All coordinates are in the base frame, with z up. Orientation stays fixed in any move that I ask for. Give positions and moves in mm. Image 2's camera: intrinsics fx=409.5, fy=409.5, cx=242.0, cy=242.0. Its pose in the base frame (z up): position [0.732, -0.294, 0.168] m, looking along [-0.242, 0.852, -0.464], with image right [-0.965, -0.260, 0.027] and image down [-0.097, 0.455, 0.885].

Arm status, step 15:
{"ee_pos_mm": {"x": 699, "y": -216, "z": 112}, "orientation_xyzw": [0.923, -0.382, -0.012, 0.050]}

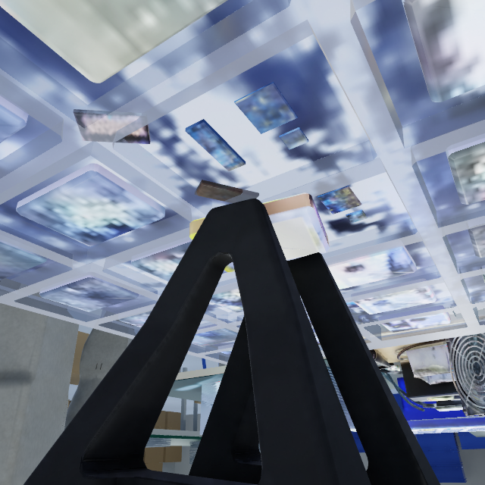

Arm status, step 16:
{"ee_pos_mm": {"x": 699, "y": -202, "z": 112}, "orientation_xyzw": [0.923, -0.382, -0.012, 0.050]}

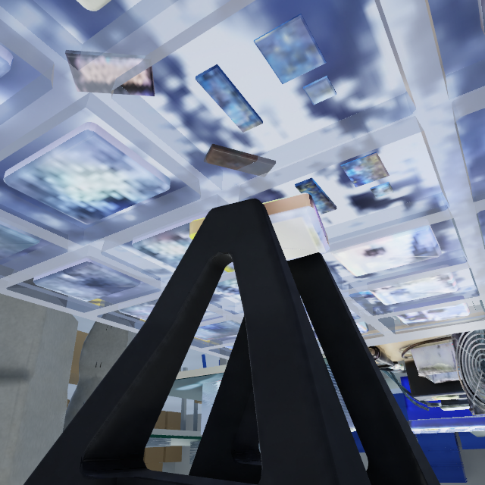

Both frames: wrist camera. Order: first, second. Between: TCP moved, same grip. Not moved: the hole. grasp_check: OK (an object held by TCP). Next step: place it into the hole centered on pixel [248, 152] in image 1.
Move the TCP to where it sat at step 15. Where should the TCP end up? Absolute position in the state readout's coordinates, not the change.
{"x": 699, "y": -216, "z": 112}

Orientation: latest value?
[0.923, -0.382, -0.012, 0.050]
